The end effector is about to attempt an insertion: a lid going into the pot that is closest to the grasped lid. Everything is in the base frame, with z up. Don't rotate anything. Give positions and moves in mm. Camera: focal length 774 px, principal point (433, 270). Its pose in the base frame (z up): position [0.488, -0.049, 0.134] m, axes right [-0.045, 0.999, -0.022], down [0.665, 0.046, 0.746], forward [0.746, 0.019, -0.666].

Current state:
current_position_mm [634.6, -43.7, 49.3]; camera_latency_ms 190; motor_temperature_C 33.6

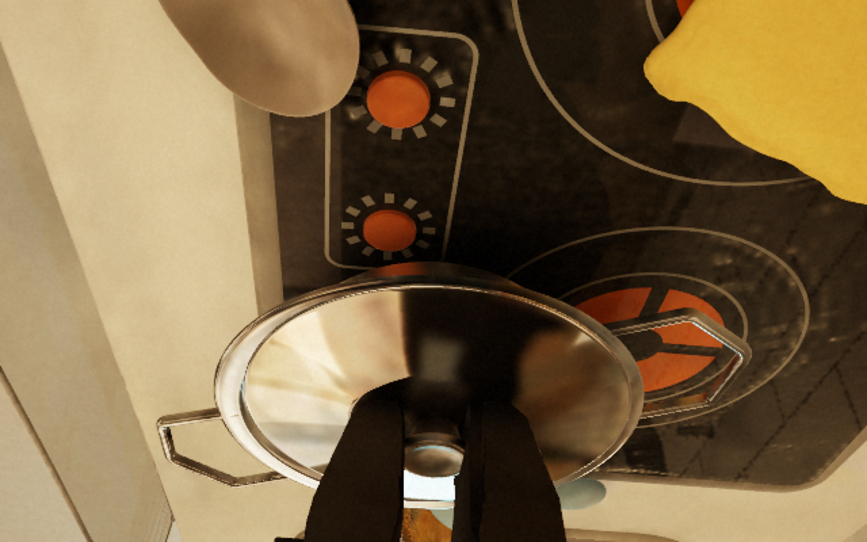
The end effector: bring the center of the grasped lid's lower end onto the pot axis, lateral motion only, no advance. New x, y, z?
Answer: [653.2, -44.7, 49.3]
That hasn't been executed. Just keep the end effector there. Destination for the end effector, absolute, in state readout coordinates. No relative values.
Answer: [634.6, -43.7, 49.3]
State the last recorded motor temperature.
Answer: 33.6 C
